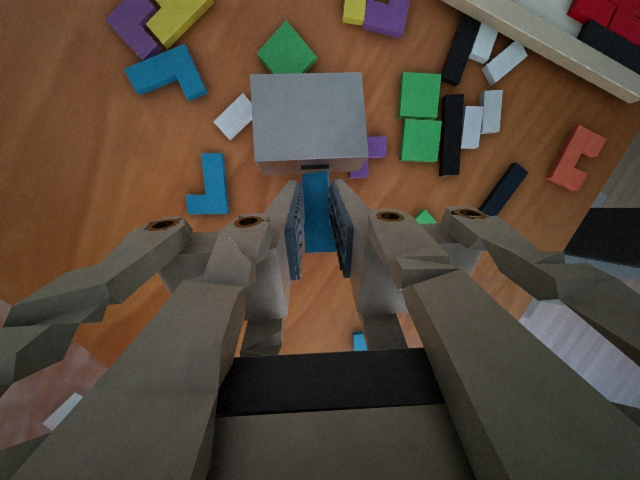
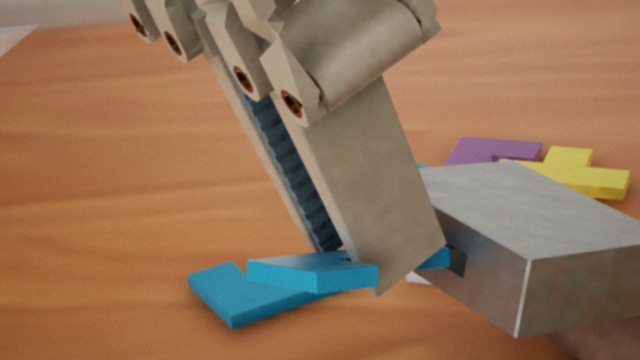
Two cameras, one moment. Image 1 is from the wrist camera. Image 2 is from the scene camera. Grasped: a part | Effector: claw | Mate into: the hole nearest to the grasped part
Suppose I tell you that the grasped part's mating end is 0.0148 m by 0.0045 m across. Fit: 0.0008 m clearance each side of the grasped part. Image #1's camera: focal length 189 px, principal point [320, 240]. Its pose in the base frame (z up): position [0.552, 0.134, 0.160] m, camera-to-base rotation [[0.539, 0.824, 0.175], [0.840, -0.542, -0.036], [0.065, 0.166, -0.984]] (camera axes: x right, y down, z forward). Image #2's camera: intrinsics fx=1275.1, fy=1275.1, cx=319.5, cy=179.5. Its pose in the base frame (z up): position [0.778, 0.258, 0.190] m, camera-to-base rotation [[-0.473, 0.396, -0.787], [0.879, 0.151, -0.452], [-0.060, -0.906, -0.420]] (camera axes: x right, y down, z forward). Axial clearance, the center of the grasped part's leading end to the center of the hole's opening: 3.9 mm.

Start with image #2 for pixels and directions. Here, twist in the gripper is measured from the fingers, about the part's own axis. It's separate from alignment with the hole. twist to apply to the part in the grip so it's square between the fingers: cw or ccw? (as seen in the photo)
cw
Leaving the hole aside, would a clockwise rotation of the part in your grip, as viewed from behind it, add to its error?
No
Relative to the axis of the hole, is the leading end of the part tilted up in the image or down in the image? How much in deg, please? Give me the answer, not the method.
Down, 1°
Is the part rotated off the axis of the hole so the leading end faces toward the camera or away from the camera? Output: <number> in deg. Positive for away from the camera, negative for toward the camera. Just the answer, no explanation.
-1
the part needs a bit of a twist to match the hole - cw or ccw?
cw
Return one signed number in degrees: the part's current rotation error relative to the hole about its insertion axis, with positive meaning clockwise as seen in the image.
-17
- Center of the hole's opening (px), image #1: [315, 167]
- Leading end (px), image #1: [315, 173]
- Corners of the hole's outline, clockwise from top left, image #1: [300, 165], [329, 164], [328, 168], [301, 169]
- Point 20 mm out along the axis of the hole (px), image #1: [317, 201]
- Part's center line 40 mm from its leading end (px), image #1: [318, 243]
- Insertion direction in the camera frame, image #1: [-0.07, -1.00, 0.04]
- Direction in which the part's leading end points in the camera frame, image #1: [-0.04, -1.00, 0.05]
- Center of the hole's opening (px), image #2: [443, 253]
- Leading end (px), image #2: [430, 254]
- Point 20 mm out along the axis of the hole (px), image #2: [374, 262]
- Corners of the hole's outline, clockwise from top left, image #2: [425, 229], [467, 254], [463, 278], [421, 252]
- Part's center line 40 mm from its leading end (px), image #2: [282, 270]
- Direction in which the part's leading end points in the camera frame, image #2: [0.85, -0.06, 0.52]
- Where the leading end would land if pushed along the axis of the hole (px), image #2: [443, 252]
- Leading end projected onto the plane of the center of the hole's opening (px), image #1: [314, 166]
